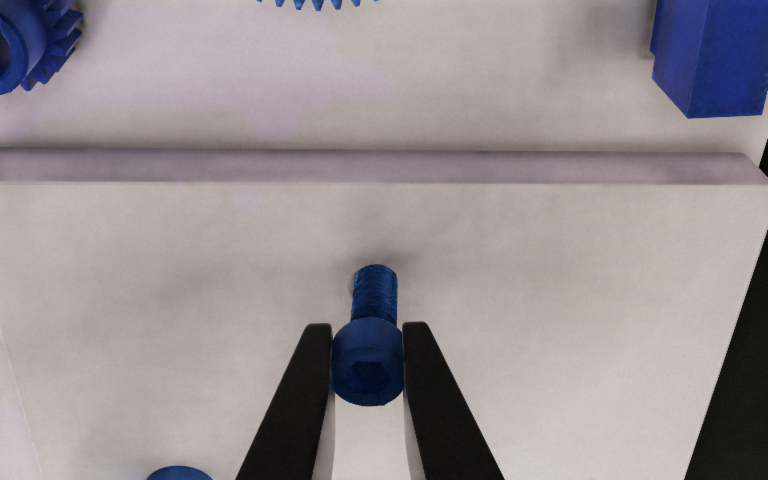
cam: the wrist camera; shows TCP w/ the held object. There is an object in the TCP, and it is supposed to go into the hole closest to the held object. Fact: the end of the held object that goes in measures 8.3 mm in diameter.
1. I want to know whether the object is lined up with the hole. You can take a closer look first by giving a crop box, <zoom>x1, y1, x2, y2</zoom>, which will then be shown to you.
<zoom>240, 200, 460, 420</zoom>
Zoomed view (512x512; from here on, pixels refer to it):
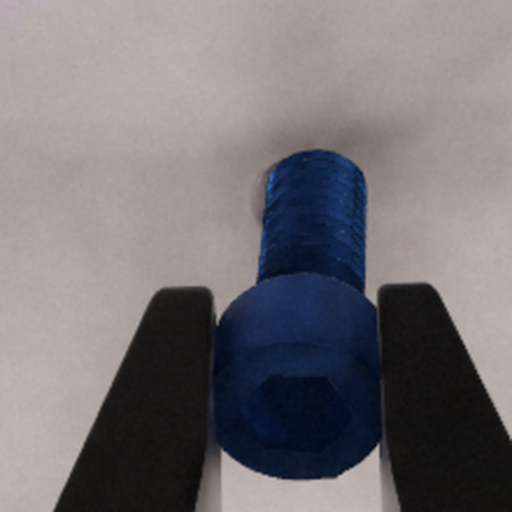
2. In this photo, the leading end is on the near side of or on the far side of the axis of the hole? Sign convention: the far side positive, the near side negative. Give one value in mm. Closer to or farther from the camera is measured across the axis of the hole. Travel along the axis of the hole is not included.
-4.3
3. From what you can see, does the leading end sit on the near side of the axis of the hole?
yes
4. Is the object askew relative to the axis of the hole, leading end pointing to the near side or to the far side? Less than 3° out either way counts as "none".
none
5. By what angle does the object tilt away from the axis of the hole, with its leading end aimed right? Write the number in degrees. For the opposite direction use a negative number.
5
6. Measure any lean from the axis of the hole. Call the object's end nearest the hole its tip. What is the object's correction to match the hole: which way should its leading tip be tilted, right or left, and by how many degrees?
Left, 5 degrees
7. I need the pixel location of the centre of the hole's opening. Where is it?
[309, 200]
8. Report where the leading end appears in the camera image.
[317, 188]
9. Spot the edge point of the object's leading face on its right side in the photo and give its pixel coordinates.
[368, 187]
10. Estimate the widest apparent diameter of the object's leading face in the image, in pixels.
102 px
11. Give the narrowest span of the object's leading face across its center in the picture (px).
83 px
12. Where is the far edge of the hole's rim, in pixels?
[311, 243]
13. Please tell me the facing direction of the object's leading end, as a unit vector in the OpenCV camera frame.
[0.04, -0.51, 0.86]
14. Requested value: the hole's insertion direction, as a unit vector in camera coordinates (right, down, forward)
[-0.05, -0.54, 0.84]
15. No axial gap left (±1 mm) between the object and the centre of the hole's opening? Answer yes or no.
no
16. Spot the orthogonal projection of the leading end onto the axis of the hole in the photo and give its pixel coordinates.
[310, 231]
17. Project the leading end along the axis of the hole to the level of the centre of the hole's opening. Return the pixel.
[315, 157]
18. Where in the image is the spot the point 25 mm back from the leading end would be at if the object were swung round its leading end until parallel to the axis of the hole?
[330, 394]
